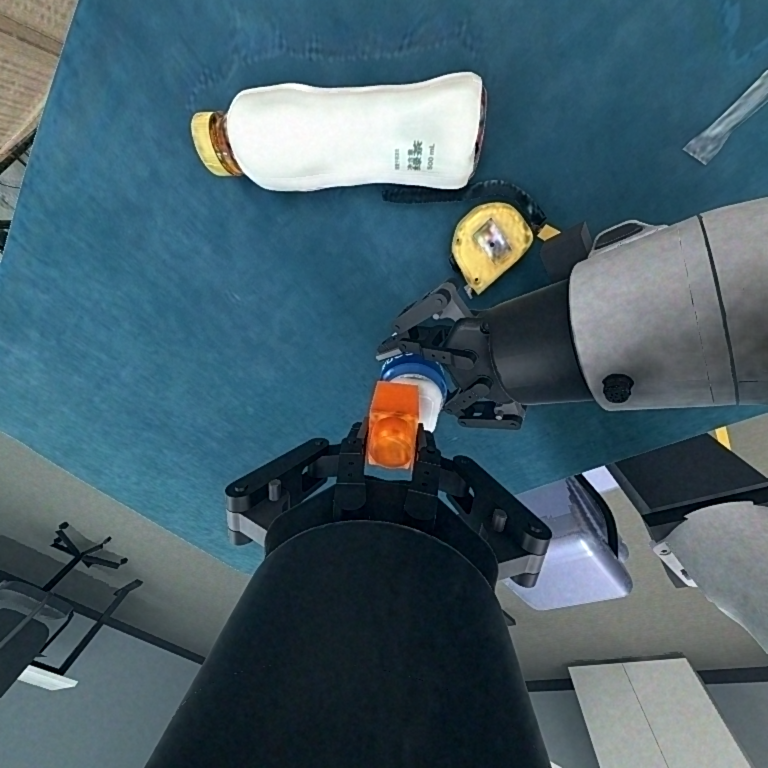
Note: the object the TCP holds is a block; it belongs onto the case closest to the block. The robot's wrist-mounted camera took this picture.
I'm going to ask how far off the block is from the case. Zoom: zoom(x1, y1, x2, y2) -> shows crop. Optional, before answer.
zoom(310, 350, 480, 520)
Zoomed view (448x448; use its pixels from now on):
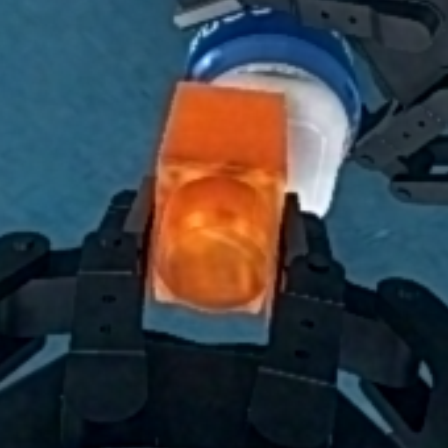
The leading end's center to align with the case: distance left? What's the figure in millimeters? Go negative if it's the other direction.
-12.8
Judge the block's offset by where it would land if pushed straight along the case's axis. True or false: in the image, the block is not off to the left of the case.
False
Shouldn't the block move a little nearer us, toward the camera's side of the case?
No
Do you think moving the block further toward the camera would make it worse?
Yes
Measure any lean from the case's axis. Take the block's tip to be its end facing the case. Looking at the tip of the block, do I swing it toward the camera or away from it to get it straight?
Toward
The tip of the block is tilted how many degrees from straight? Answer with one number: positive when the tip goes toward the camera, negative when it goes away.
-4.9°
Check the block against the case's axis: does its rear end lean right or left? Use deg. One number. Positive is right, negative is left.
1.4
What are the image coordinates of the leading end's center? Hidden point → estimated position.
(221, 179)
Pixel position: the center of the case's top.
(265, 174)
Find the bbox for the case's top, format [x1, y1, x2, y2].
[204, 110, 332, 232]
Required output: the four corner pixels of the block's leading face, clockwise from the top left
(178, 80), (285, 92), (259, 267), (165, 255)
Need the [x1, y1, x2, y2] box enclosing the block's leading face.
[165, 80, 285, 267]
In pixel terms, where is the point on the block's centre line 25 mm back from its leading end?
(215, 232)
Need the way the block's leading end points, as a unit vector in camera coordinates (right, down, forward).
[0.09, -0.44, 0.89]
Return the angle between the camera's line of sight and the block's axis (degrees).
33.5°
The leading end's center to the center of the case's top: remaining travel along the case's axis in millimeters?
9.4 mm
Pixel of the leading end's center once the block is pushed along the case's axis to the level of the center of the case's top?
(224, 160)
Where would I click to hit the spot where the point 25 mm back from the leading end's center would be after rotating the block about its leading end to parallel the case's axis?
(212, 238)
